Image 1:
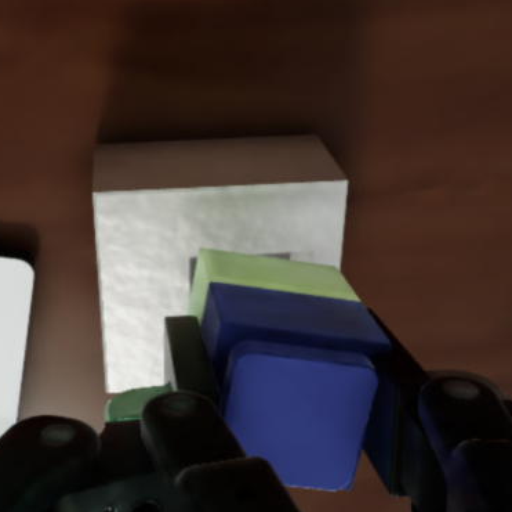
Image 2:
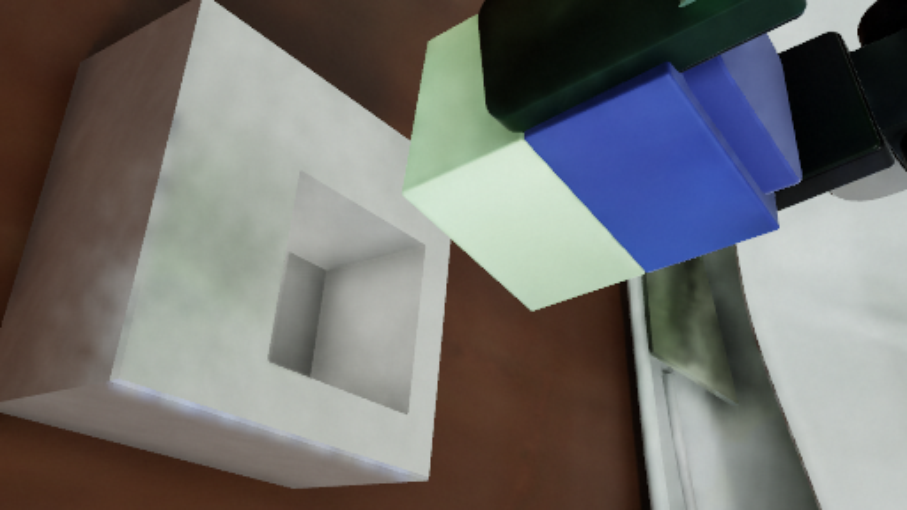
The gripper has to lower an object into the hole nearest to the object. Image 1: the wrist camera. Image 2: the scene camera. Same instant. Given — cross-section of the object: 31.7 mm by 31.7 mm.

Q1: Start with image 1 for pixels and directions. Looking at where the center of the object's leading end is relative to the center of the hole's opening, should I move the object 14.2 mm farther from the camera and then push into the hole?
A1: No. Tilt the object's tail end 7° farther from the camera, pivoting on its leading end. Roll it 11° counterclockwise, as seen from its tail end. Then make that move, and push it straight in.

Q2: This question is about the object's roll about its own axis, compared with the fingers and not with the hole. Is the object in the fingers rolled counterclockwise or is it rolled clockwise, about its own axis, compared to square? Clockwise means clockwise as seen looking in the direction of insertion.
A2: clockwise
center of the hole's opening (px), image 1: (250, 307)
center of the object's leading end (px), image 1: (254, 320)
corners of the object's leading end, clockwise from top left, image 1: (199, 246), (336, 265), (305, 388), (175, 372)
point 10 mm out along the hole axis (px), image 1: (256, 328)
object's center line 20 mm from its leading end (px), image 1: (270, 361)
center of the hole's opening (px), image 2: (355, 296)
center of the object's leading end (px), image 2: (479, 176)
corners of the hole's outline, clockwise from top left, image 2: (300, 169), (425, 245), (408, 415), (267, 361)
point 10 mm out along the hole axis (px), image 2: (400, 286)
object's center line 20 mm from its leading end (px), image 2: (592, 126)
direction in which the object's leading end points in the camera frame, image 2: [-0.79, 0.31, 0.53]
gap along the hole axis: 27.2 mm
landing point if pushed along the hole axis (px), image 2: (350, 214)
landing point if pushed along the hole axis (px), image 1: (237, 263)
